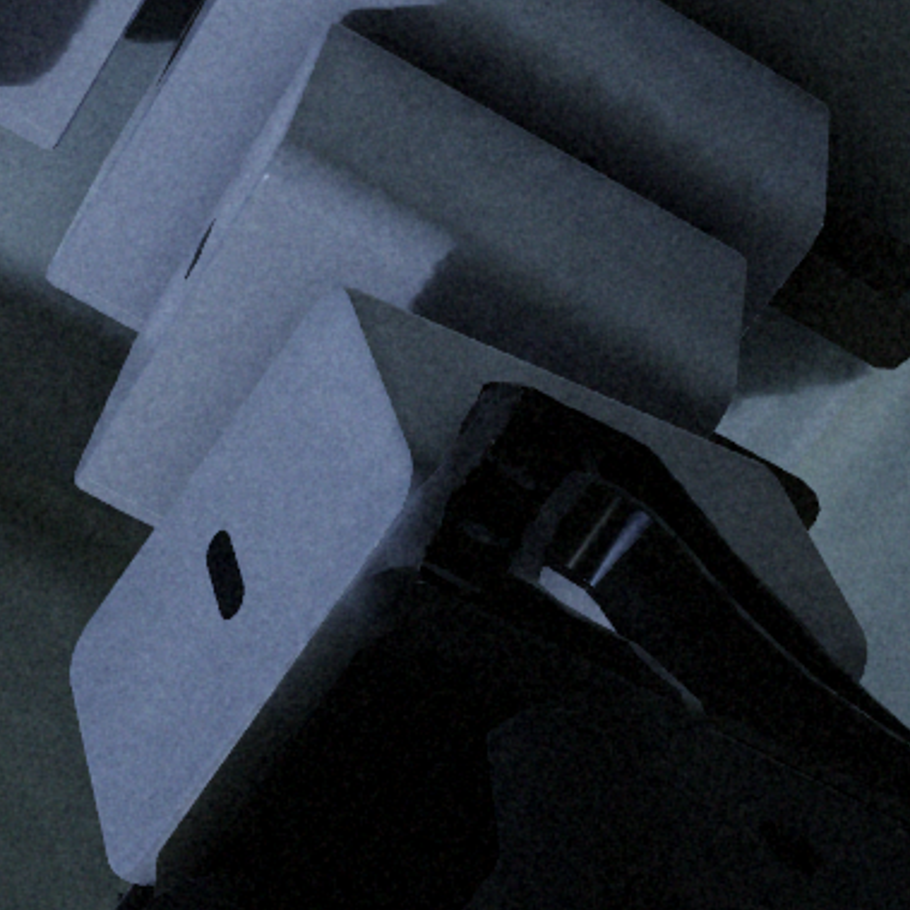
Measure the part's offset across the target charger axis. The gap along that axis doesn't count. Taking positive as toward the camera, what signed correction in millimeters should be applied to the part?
-1.6 mm
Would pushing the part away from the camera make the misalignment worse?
No
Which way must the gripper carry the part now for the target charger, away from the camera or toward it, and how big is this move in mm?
Away from the camera, 1.6 mm.
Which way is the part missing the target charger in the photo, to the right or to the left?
It's missing it to the right.
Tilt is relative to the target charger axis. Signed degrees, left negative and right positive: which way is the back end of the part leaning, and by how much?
+22°
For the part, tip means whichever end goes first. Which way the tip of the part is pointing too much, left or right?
It points too much to the left.
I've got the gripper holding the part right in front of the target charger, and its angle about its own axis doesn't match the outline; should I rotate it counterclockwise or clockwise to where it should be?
Rotate it 5° counterclockwise.
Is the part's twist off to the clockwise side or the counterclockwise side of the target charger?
clockwise
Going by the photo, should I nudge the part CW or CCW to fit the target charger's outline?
Nudge it 5° CCW.
